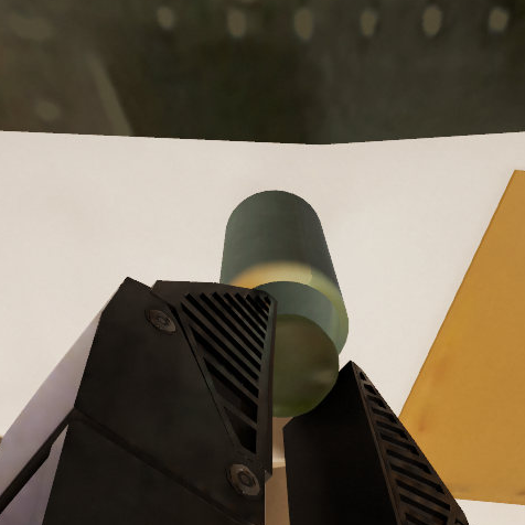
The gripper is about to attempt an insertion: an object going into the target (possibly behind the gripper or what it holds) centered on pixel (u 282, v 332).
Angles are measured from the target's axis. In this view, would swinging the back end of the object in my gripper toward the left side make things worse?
No
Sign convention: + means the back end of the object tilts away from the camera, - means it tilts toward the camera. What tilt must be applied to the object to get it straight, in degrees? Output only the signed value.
+13.7
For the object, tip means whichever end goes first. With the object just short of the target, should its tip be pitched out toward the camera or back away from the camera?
Out toward the camera
